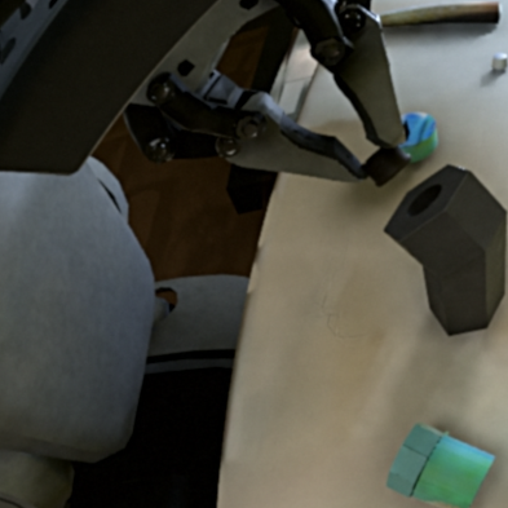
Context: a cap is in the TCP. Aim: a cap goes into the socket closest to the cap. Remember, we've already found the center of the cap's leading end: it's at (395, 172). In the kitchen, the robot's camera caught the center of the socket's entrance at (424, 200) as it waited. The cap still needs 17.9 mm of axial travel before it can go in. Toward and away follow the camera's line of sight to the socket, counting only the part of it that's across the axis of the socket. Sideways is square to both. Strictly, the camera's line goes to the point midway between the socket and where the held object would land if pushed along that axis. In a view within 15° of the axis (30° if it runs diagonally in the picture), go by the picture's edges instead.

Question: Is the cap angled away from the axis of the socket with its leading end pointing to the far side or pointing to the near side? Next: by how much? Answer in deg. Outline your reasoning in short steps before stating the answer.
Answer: If it were straight, the cap would be seen about 72° from end-on
It's seen about 84° from end-on
Its tail end leans 84 - 72 = 12° to the far side, so its leading end points to the near side
=> near side, 12°
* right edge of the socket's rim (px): (440, 184)
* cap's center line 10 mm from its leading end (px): (377, 154)
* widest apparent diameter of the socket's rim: 45 px
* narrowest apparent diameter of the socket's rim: 15 px
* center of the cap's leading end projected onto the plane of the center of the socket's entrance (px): (426, 202)
